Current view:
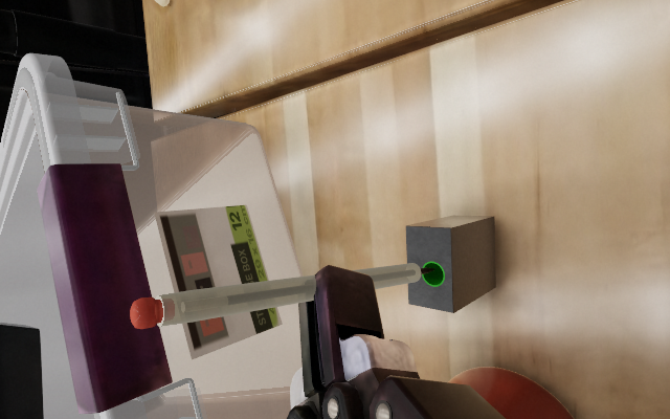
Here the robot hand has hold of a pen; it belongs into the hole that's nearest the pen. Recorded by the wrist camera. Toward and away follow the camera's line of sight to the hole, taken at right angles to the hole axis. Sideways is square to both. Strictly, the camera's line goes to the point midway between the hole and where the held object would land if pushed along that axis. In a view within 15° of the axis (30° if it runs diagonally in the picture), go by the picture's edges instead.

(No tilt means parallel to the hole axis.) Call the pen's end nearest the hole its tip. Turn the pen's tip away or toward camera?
away

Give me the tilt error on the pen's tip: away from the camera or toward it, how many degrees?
Toward the camera, 2°
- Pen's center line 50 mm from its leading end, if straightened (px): (366, 297)
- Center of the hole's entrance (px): (433, 274)
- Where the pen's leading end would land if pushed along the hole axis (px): (434, 269)
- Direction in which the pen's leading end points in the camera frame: [0.74, 0.02, 0.68]

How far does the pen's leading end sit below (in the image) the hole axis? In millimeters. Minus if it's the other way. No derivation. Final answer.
-1.7

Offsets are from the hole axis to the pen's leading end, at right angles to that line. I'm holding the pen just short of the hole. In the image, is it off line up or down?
up
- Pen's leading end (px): (434, 269)

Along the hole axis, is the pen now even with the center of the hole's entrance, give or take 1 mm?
Yes

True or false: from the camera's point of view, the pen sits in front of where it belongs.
True

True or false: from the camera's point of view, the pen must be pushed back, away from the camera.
True

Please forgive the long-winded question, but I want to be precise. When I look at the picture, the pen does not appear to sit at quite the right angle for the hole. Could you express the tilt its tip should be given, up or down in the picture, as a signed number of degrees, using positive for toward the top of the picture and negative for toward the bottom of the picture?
+8°

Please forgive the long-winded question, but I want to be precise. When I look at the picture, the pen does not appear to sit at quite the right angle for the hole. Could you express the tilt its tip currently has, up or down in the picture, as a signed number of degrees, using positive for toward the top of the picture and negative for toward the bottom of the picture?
-8°
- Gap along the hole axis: 0.2 mm
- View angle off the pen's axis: 34°
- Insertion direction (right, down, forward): [0.68, -0.09, 0.73]
